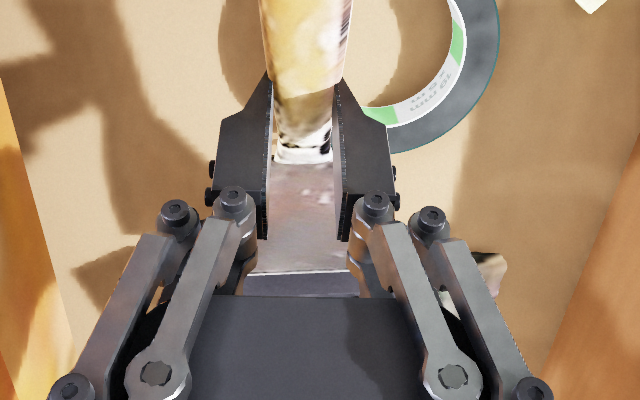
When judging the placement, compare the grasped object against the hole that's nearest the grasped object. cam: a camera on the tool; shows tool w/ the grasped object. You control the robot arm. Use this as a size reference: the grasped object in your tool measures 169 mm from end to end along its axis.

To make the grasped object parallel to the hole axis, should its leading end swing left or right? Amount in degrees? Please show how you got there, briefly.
Leading end at [301, 273]
50 mm back along its center line: [301, 203]
If it were straight, that would be at [302, 202]
The difference has a component of 1.6 px left
At about 2.49 px/mm, that's 1.6 / 2.49 = 0.6 mm
Its tail end leans asin(0.6 / 50) = 1° that way, so its leading end points right
Answer: left, 1 deg

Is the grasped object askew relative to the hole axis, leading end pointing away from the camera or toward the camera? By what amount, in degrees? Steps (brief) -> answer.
Leading end at [301, 273]
50 mm back along its center line: [301, 203]
If it were straight, that would be at [302, 202]
The difference has a component of 1.9 px toward the camera
At about 1.85 px/mm, that's 1.9 / 1.85 = 1.0 mm
Its tail end leans asin(1.0 / 50) = 1° that way, so its leading end points away from the camera
Answer: away, 1 deg

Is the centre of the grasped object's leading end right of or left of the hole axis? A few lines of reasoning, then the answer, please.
Leading end at [301, 273], hole at [307, 298]
Gap along the axis ≈ 17.6 mm
Pushed straight in, it lands at [300, 293]
Its miss has a component of 7.1 px left
Scale that way ≈ 2.04 px/mm
Offset = 7.1 / 2.04 = 3.5 mm
Answer: left

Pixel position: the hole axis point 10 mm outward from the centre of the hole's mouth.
[308, 286]

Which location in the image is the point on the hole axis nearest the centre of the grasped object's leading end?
[308, 277]
